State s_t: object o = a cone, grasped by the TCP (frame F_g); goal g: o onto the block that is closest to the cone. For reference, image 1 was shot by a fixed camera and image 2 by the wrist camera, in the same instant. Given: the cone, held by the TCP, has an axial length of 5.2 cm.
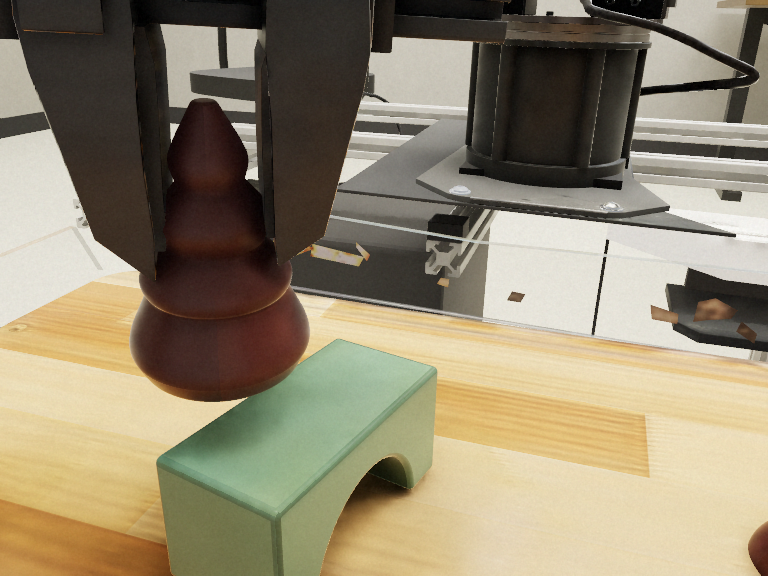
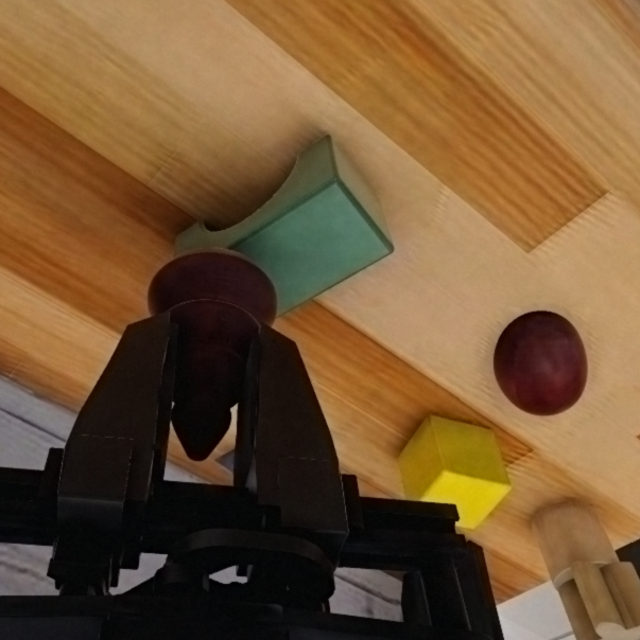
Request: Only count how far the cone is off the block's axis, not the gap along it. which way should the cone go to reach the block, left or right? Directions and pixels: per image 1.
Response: right
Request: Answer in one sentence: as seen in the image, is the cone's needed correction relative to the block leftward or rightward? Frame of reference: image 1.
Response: Its needed correction is rightward.
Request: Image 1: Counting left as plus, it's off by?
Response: 17.6 mm
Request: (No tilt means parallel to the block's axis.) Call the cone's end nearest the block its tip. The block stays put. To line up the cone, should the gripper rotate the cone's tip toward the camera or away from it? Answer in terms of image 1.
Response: Rotate the tip 7° toward the camera.
